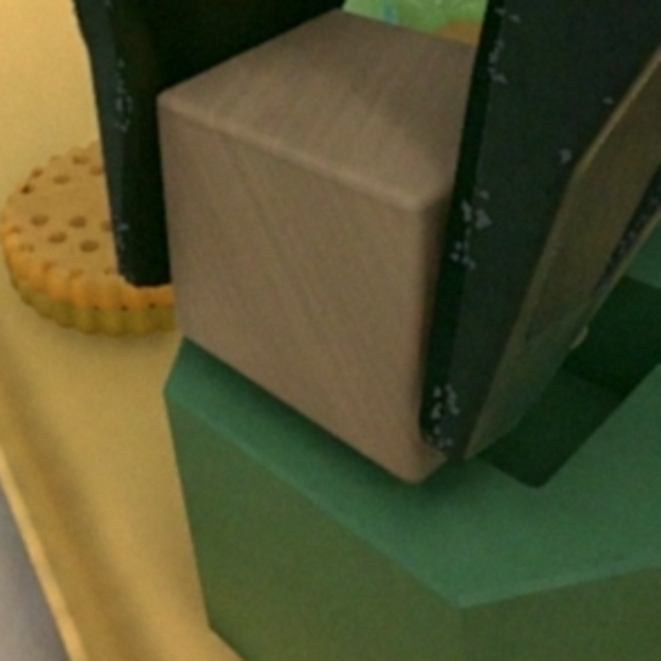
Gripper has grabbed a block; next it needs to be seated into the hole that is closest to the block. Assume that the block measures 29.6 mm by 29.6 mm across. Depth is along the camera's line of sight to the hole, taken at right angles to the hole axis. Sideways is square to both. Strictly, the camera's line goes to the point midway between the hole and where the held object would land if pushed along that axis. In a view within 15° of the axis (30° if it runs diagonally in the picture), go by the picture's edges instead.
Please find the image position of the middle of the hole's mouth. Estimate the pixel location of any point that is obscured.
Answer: (472, 318)

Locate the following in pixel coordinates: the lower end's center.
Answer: (371, 334)

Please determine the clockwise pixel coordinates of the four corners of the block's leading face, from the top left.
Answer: (172, 331), (341, 222), (590, 338), (414, 493)

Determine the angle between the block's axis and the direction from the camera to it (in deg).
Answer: 51

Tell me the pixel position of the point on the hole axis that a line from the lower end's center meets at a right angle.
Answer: (471, 297)

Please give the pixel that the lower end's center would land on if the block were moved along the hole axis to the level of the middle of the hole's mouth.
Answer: (374, 354)

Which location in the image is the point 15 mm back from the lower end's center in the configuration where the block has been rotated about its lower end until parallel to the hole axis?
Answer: (359, 218)

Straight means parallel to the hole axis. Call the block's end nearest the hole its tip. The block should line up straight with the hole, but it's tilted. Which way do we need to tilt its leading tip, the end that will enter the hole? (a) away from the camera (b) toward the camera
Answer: a

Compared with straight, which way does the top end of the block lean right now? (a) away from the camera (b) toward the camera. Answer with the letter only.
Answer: a

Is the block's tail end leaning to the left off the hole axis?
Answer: no

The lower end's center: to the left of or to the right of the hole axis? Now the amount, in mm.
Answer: 10 mm left

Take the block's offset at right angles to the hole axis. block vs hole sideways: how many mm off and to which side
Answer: 10 mm, left

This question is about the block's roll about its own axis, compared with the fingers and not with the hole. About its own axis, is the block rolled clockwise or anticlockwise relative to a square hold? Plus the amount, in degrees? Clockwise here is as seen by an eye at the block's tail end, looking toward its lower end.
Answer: 1 deg clockwise

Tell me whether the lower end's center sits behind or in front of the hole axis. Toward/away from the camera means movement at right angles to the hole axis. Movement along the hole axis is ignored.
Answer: in front

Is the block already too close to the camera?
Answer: Yes

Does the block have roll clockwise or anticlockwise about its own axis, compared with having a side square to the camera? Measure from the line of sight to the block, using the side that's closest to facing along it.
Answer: clockwise
